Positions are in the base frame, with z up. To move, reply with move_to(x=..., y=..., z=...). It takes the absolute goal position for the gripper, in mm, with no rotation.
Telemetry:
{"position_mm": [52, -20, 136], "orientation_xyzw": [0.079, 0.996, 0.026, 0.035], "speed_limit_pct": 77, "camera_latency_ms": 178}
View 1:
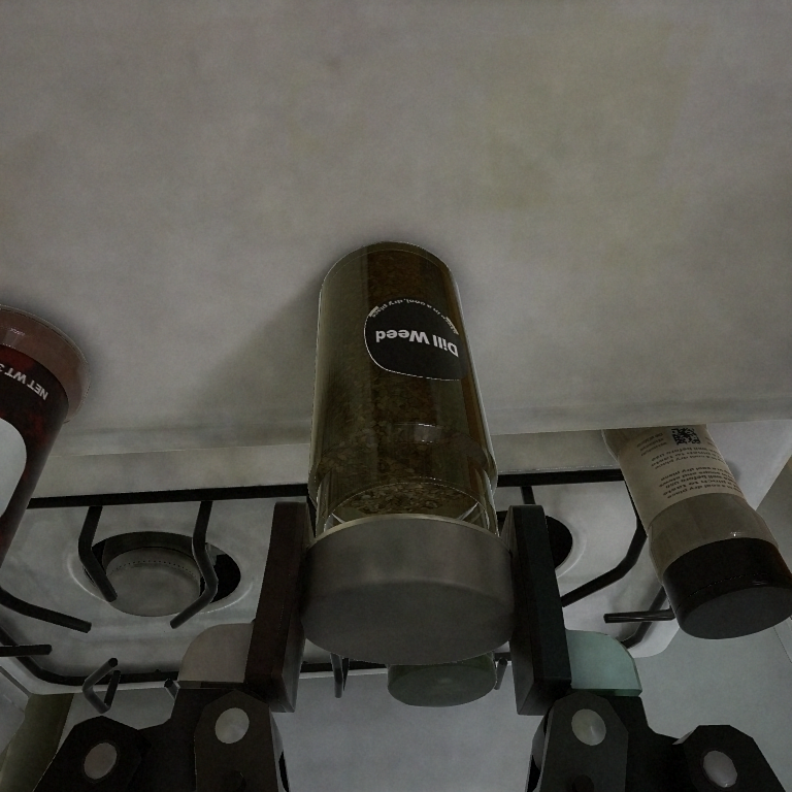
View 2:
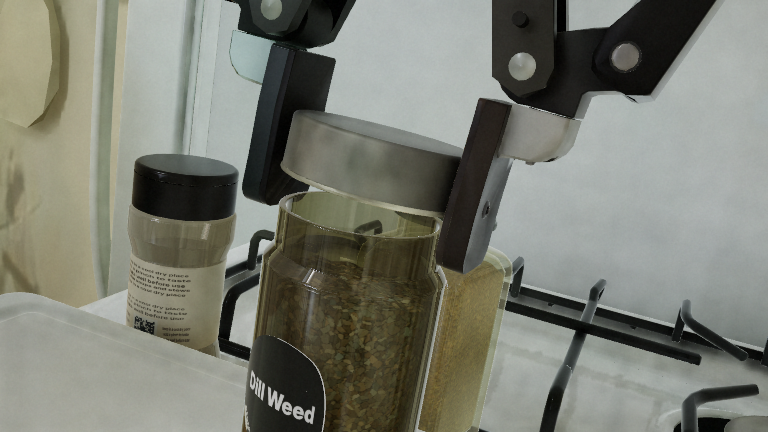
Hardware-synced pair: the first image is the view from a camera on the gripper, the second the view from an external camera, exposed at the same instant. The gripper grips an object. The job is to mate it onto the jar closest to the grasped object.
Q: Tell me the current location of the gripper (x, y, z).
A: [52, -20, 136]
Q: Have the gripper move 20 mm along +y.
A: move_to(x=52, y=0, z=136)
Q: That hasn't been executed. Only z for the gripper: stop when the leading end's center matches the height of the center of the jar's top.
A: move_to(x=52, y=-20, z=131)
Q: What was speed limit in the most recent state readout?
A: 77%
